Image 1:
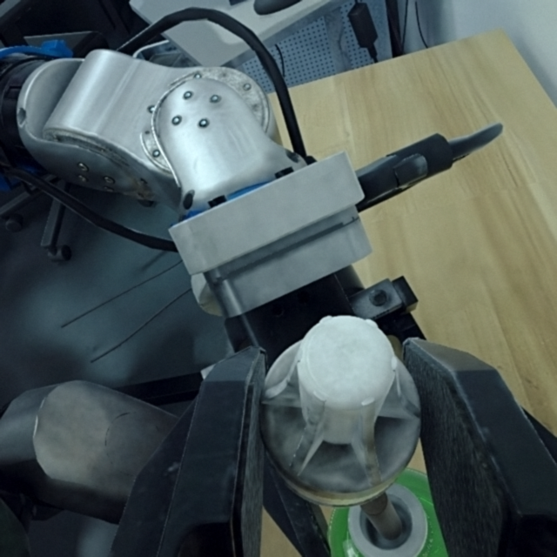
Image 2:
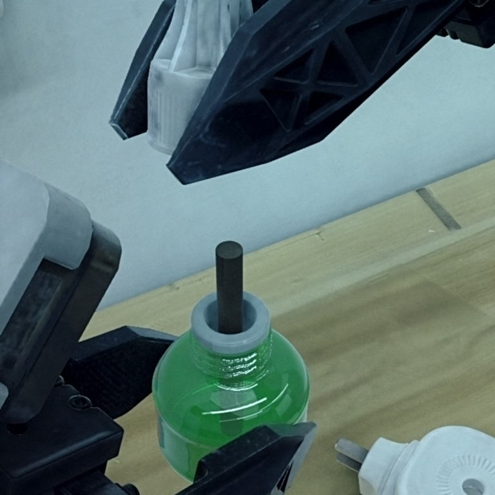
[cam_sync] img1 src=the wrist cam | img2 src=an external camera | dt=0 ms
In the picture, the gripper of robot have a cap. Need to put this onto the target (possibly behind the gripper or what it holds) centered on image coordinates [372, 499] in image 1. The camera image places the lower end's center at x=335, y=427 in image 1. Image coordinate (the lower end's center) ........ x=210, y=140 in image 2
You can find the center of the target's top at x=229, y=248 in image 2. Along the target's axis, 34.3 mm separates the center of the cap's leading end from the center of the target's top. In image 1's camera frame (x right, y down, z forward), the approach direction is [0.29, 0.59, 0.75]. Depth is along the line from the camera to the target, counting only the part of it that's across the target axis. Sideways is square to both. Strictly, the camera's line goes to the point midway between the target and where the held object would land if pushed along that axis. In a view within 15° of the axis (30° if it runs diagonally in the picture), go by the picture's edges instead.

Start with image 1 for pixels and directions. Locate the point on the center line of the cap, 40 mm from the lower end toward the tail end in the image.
x=346, y=359
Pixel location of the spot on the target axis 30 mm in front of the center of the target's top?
x=349, y=458
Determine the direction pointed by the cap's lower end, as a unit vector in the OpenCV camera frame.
[0.07, 0.47, 0.88]
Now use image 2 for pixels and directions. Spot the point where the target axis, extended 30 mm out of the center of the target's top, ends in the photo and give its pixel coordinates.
x=226, y=148
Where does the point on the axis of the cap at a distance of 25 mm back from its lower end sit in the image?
x=213, y=25
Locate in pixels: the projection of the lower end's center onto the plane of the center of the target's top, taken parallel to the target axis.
x=214, y=257
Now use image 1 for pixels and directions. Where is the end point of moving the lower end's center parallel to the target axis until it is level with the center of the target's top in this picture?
x=364, y=479
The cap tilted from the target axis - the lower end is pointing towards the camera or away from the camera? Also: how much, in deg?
Away, 15°
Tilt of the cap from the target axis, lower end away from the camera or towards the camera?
Away
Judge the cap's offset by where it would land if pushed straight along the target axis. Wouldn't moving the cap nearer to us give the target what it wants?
Yes
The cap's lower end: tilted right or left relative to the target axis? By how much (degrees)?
Left, 7°
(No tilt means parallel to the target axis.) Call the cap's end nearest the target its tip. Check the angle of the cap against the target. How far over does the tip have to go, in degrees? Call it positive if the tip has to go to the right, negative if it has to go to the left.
+7°
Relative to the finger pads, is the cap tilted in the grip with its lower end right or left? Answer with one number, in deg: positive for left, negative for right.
-1
